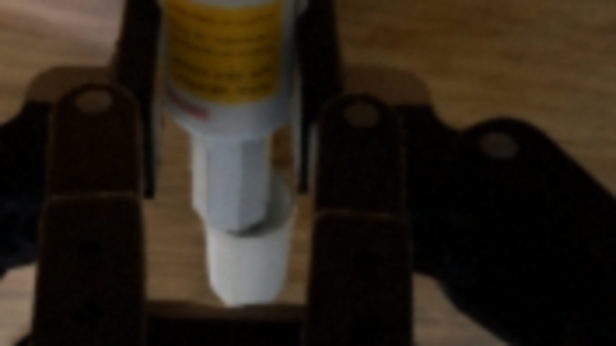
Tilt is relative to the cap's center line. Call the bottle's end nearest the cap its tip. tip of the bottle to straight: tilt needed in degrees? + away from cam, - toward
+5°
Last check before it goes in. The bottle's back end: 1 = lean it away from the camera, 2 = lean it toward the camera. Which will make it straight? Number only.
2
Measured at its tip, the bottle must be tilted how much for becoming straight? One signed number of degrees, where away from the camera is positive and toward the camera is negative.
+5°
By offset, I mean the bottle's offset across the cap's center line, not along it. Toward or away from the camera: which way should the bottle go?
Away from the camera
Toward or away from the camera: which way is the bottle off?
Toward the camera
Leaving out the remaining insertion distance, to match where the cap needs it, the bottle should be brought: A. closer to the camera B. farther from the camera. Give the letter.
B
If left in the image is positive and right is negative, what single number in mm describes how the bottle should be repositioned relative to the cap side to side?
-3 mm
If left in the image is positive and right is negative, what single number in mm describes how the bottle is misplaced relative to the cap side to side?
+3 mm
